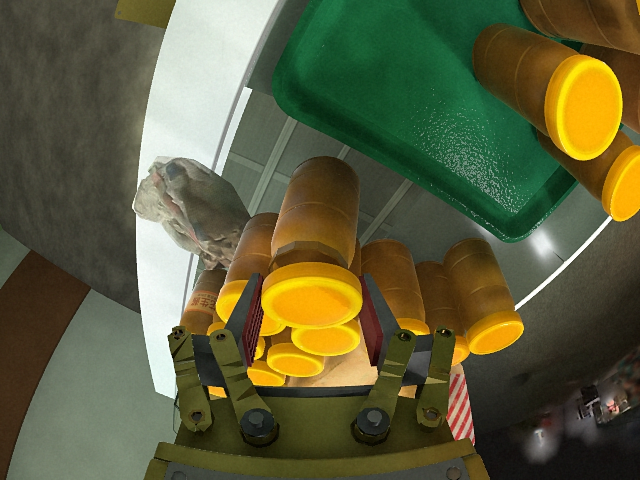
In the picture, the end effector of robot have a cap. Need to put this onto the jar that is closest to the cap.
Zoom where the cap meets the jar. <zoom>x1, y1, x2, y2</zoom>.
<zoom>220, 190, 410, 380</zoom>
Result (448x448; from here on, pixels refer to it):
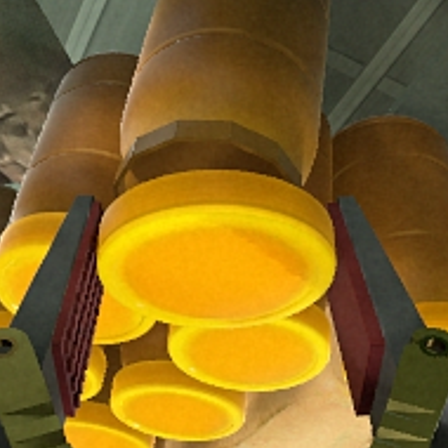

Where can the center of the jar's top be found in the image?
(207, 207)

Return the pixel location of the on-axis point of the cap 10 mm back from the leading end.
(216, 277)

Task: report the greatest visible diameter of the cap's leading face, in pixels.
234

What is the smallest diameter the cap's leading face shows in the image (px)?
127

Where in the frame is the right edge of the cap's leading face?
(331, 245)

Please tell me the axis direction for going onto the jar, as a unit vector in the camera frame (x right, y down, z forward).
[0.06, -0.64, 0.77]

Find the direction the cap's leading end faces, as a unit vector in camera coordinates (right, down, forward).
[-0.02, -0.73, 0.69]

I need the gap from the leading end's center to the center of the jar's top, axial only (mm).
15.9

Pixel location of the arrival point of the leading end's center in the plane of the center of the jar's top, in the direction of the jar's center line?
(221, 196)

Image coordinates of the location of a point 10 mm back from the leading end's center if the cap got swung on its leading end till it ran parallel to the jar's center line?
(212, 274)

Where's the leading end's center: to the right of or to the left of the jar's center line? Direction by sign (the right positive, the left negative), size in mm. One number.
3.5

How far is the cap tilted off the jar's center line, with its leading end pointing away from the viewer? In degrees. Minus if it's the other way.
-6.3

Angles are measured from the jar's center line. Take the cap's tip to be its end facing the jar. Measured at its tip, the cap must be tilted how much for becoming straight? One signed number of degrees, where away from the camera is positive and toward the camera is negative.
+6.3°

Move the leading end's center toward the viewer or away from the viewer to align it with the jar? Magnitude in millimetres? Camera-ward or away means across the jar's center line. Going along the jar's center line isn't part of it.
4.9 mm away

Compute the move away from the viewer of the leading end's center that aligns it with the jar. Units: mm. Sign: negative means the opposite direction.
4.9

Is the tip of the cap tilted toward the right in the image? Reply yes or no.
no

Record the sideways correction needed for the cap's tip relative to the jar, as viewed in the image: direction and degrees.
Right, 5.4°
